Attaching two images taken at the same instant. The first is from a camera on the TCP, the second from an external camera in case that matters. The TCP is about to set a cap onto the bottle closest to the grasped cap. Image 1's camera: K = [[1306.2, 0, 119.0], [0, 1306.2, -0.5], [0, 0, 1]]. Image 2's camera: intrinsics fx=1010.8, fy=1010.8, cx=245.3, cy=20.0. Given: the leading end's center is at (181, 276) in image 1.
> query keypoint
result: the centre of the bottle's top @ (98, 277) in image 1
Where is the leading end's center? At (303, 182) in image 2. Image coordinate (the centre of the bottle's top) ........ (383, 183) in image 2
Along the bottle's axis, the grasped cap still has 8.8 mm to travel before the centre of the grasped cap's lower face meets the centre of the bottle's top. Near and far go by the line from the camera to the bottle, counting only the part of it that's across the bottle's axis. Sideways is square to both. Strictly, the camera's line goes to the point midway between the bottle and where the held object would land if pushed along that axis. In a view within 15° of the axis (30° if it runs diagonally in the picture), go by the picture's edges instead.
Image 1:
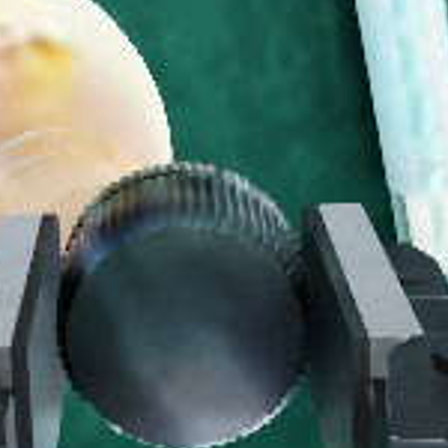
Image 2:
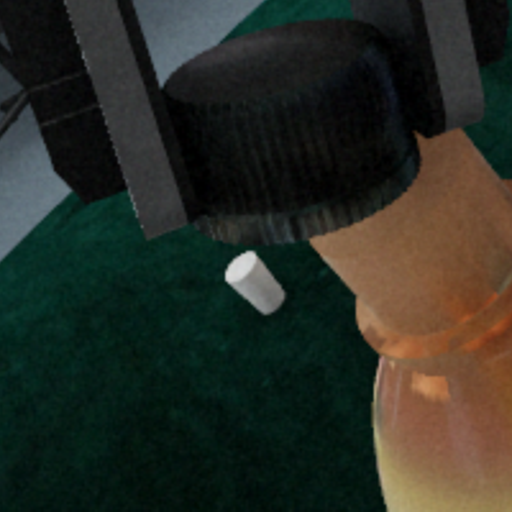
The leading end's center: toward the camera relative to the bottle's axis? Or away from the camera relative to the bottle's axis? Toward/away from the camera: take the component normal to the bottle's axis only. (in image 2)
toward
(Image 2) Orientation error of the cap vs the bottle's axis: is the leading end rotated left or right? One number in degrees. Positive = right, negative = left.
-23
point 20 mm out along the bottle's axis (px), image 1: (161, 340)
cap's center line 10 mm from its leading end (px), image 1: (183, 311)
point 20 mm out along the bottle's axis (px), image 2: (293, 74)
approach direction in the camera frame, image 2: [0.61, 0.73, 0.31]
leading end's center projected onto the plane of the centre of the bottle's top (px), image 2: (343, 229)
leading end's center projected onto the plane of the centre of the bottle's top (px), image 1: (153, 251)
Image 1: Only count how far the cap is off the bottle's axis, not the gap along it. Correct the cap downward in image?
Yes
